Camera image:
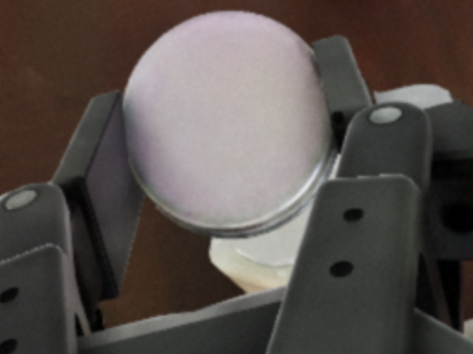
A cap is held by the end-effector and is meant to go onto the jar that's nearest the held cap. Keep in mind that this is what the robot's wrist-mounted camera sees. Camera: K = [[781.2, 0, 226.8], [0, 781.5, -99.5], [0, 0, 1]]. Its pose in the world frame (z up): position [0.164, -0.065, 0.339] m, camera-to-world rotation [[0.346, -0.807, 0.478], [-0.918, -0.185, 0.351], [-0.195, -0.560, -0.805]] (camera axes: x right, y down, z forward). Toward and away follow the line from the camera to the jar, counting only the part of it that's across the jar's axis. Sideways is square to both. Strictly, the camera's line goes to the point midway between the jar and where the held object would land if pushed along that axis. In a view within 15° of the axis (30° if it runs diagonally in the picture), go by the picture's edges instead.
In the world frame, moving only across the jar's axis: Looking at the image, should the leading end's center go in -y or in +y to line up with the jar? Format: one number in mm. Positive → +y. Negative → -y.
5.6
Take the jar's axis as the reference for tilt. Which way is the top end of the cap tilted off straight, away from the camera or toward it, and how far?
Toward the camera, 7 degrees
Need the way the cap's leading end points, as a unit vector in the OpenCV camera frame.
[0.17, 0.46, 0.87]
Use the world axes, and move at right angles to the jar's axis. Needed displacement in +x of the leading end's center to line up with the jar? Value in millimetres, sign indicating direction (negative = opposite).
5.4
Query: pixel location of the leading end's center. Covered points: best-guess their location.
(233,124)
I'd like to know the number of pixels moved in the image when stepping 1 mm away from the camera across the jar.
3.4
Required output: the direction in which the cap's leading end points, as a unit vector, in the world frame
[0.10, 0.07, -0.99]
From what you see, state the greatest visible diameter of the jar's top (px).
136
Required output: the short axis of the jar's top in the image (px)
129
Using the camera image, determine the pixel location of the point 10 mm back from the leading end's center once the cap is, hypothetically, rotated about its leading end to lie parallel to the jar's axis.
(223,107)
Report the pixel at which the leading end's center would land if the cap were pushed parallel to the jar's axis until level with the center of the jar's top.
(284,213)
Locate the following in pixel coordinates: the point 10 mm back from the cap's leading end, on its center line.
(224,113)
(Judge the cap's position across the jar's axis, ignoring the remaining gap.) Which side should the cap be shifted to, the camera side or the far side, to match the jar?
The far side, 7.7 mm.
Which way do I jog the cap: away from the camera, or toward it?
away
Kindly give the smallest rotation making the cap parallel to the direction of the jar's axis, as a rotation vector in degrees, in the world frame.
[-4, 6, 0]
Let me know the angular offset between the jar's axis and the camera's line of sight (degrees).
17
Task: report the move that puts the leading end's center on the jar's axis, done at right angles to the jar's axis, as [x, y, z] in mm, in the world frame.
[5.4, 5.6, 0.0]
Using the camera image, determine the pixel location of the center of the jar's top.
(272,189)
